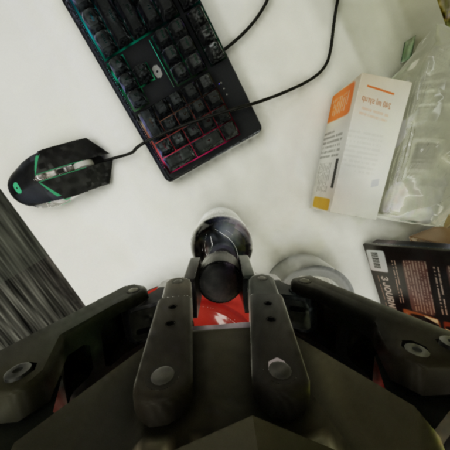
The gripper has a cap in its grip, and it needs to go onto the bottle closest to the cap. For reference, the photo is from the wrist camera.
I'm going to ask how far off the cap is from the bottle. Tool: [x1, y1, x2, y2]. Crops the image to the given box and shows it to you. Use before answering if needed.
[180, 210, 280, 310]
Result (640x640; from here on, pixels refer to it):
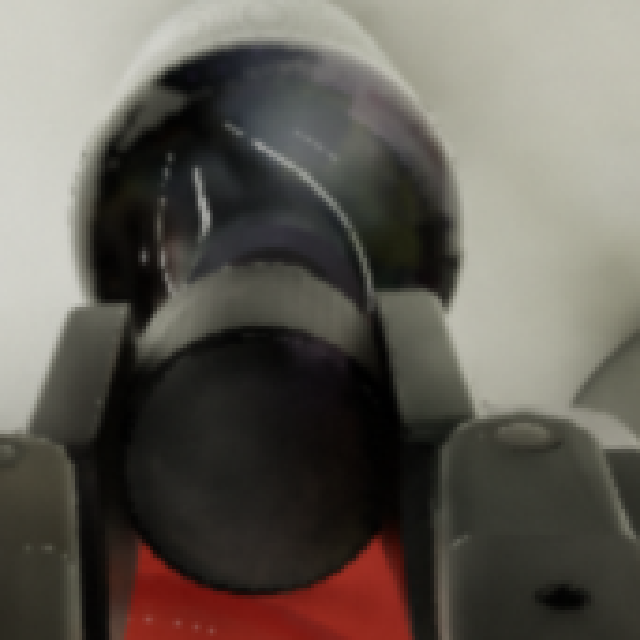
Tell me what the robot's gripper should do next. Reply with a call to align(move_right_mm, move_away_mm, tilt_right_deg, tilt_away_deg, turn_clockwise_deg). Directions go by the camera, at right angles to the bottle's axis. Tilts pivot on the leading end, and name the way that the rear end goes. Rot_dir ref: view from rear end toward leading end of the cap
align(2.0, -0.2, 0, 1, 0)
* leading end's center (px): [258, 386]
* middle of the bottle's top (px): [272, 312]
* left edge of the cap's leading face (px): [129, 393]
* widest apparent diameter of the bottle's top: 182 px
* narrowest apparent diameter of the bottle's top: 174 px
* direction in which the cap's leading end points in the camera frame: [-0.03, -0.14, 0.99]
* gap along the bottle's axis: 24.5 mm
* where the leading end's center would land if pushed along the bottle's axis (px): [256, 315]
